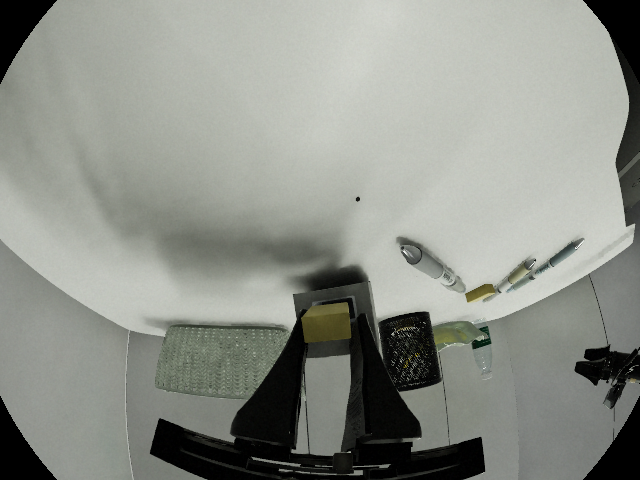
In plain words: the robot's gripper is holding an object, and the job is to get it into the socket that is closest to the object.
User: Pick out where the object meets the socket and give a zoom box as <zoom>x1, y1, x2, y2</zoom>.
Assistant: <zoom>280, 260, 380, 360</zoom>
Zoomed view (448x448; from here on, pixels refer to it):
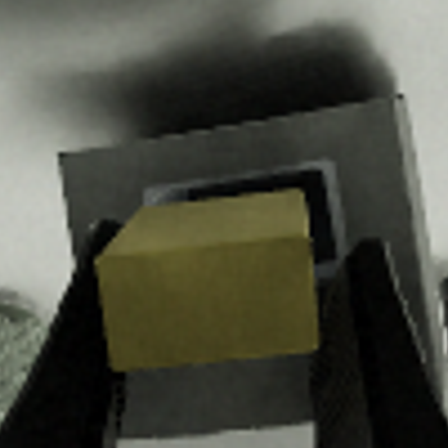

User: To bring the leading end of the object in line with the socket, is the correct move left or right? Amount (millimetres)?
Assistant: right, 0.6 mm

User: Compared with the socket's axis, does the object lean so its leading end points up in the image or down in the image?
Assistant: up

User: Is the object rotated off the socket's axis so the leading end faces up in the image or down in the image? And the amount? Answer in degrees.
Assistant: up, 5°

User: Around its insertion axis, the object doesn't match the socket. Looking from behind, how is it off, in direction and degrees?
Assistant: Clockwise by 3°

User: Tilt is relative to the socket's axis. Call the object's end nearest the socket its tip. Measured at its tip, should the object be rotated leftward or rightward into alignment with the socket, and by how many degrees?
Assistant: Rightward, 9°

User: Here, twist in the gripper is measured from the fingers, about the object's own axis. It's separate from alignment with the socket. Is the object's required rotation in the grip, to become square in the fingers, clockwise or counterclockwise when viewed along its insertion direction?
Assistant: Clockwise

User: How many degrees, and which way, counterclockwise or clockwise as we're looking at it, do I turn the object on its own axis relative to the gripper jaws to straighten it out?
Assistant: 12 degrees clockwise
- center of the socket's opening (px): (244, 235)
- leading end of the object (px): (225, 244)
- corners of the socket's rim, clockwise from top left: (152, 193), (322, 166), (340, 275), (168, 299)
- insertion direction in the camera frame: [0.25, 0.19, 0.95]
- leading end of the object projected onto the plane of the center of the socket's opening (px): (240, 236)
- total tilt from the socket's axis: 10°
